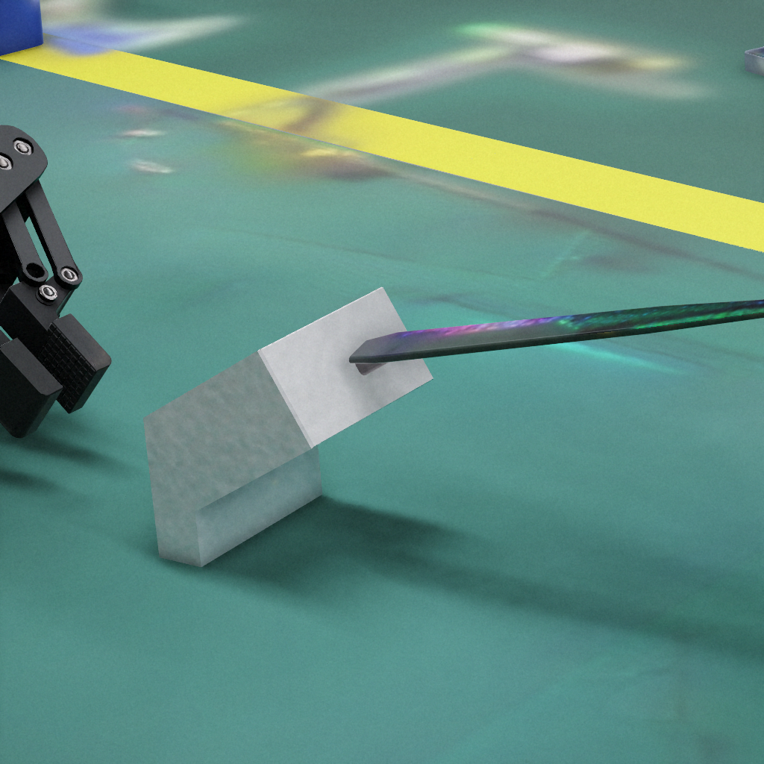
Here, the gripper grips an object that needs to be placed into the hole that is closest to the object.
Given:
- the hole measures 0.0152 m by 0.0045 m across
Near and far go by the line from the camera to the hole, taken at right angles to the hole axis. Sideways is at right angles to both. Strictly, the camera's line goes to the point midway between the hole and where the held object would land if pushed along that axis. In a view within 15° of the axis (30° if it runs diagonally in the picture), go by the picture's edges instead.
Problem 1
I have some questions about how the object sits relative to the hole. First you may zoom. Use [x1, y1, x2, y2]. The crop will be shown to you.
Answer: [190, 70, 560, 440]
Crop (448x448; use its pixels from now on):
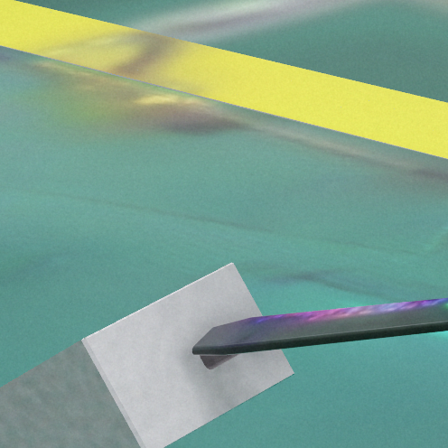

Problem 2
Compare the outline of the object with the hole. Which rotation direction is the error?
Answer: Counterclockwise

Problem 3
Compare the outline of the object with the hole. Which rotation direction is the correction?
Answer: Clockwise

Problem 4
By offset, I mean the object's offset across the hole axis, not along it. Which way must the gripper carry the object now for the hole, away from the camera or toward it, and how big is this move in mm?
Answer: Away from the camera, 9.8 mm.

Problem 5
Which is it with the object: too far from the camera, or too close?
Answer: Too close to the camera, 9.8 mm.

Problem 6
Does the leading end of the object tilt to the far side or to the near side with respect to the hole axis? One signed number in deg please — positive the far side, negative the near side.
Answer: -4.8

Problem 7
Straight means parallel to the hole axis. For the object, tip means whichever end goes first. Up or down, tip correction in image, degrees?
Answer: Down 19.2°

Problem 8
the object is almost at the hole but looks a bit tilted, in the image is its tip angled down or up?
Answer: its tip is angled up.
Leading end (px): [204, 340]
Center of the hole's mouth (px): [225, 349]
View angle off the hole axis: 48.7 deg
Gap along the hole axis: 5.1 mm
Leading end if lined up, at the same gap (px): [242, 339]
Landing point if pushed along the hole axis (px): [187, 350]
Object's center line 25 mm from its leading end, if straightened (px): [291, 291]
